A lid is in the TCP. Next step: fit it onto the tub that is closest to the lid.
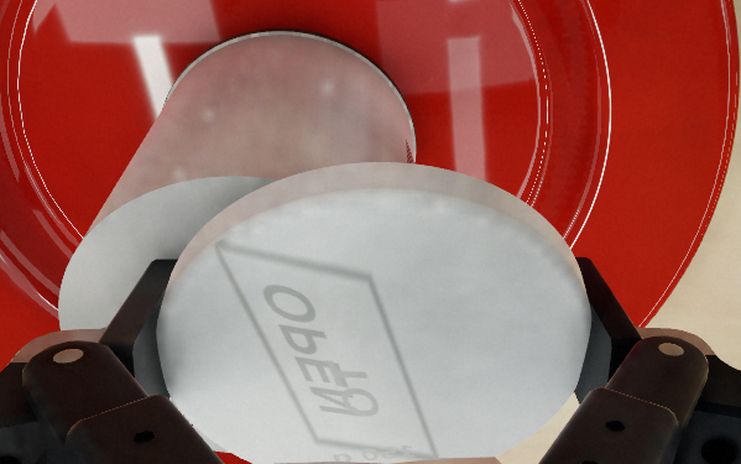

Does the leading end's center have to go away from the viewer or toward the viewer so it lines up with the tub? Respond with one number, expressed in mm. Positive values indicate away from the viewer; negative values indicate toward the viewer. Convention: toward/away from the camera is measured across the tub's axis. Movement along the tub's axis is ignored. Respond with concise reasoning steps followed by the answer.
Leading end at (381,328), tub at (249,330)
Gap along the axis ≈ 11.2 mm
Pushed straight on, it lands at (380,292)
Its miss has a component of 46.6 px toward the viewer
Scale that way ≈ 3.84 px/mm
Offset = 46.6 / 3.84 = 12.1 mm
Answer: +12.1
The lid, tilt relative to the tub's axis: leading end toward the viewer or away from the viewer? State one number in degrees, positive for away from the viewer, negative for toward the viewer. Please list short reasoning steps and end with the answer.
If it were straight, the lid would be seen about 40° from end-on
It's seen about 47° from end-on
Its rear end leans 47 - 40 = 7° away from the viewer, so its leading end points toward the viewer
Answer: -7
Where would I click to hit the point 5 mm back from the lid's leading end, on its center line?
(381,349)
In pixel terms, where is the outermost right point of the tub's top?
(427,341)
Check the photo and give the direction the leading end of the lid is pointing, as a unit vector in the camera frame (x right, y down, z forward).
[-0.10, -0.58, 0.81]
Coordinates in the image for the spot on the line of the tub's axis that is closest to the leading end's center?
(241,368)
